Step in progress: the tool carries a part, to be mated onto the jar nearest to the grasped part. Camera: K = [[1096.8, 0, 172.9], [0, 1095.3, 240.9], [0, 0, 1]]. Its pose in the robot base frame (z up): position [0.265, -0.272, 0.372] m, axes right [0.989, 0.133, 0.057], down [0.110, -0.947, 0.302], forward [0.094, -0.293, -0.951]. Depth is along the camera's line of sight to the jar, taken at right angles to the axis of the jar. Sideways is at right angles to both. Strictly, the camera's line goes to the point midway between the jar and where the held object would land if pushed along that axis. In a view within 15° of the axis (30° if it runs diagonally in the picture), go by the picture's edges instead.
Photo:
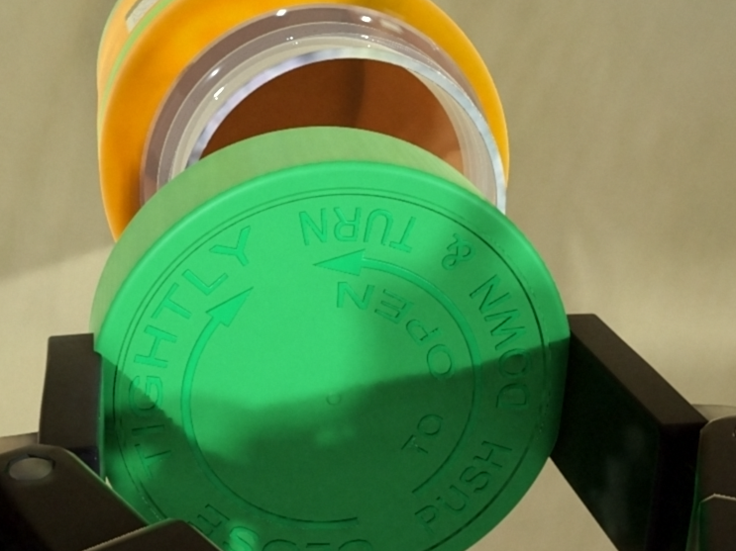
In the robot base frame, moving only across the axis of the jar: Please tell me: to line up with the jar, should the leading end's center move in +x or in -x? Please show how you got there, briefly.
Move right ≈ 15.6 mm, along [0.79, 0.62, 0.00]
Move away from the camera ≈ -3.4 mm, along [0.62, -0.79, 0.00]
x: 15.6 × 0.79 + -3.4 × 0.62 = 10.2 mm
Answer: +x
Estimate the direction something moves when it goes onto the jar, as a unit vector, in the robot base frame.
[0.00, 0.00, -1.00]
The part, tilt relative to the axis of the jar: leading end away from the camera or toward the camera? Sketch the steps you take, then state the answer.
If it were straight, the part would be seen about 25° from end-on
It's seen about 27° from end-on
Its back end leans 27 - 25 = 2° away from the camera, so its leading end points toward the camera
Answer: toward
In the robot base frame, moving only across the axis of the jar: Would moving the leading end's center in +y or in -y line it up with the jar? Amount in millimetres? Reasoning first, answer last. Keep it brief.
Move right ≈ 15.6 mm, along [0.79, 0.62, 0.00]
Move away from the camera ≈ -3.4 mm, along [0.62, -0.79, 0.00]
y: 15.6 × 0.62 + -3.4 × -0.79 = 12.4 mm
Answer: +y, 12.4 mm
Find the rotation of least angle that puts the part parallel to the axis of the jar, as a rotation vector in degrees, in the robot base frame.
[-2, 0, 0]
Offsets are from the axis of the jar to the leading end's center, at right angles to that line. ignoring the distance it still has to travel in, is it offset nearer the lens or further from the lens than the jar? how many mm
further from the lens, 3.4 mm
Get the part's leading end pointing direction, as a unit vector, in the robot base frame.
[-0.01, 0.03, -1.00]
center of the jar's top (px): (343, 216)
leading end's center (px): (310, 342)
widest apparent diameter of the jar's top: 335 px
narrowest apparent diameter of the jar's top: 313 px
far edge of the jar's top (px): (417, 347)
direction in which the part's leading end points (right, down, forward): [-0.06, -0.33, 0.94]
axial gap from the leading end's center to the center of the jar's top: 33.7 mm
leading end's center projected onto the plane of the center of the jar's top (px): (278, 272)
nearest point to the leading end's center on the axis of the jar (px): (387, 276)
